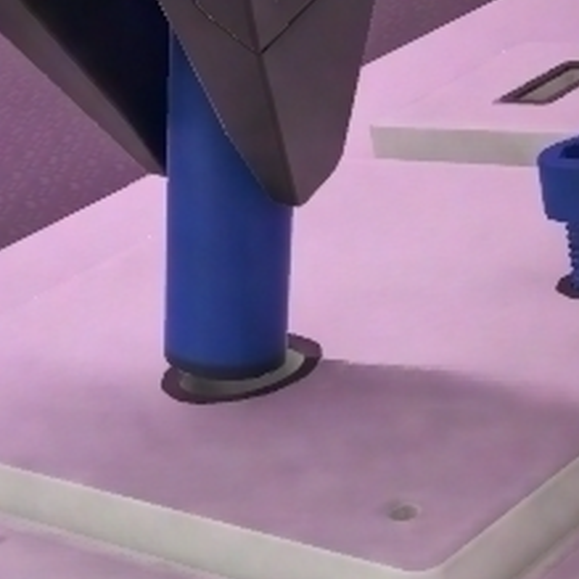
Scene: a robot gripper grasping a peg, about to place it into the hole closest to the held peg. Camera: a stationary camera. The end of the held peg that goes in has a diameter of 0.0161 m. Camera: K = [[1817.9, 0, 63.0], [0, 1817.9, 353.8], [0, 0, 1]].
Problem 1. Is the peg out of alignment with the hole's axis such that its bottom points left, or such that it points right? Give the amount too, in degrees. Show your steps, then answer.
Bottom at (224, 358)
20 mm back along its center line: (229, 213)
If it were straight, that would be at (193, 217)
The difference has a component of 36.0 px right
At about 7.87 px/mm, that's 36.0 / 7.87 = 4.6 mm
Its top leans asin(4.6 / 20) = 13° that way, so its bottom points left
Answer: 13° left

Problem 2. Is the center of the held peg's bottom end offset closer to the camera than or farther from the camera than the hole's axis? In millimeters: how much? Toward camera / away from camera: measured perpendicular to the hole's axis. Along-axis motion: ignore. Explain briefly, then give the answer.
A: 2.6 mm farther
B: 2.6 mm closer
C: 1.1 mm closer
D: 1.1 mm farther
Bottom at (224, 358), hole at (240, 367)
Gap along the axis ≈ 2.8 mm
Pushed straight in, it lands at (229, 377)
Its miss has a component of 7.5 px closer to the camera
Scale that way ≈ 2.89 px/mm
Offset = 7.5 / 2.89 = 2.6 mm
Answer: B

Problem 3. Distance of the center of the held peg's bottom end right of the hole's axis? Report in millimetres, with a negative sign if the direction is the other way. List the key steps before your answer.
Bottom at (224, 358), hole at (240, 367)
Gap along the axis ≈ 2.8 mm
Pushed straight in, it lands at (229, 377)
Its miss has a component of 13.7 px left
Scale that way ≈ 7.56 px/mm
Offset = 13.7 / 7.56 = 1.8 mm
Answer: -1.8

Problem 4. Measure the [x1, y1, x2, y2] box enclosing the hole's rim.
[178, 340, 304, 395]

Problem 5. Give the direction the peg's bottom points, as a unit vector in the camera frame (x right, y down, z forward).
[0.01, 0.93, 0.37]

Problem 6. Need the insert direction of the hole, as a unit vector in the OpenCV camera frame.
[0.23, 0.91, 0.35]

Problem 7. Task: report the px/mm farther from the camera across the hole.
2.9
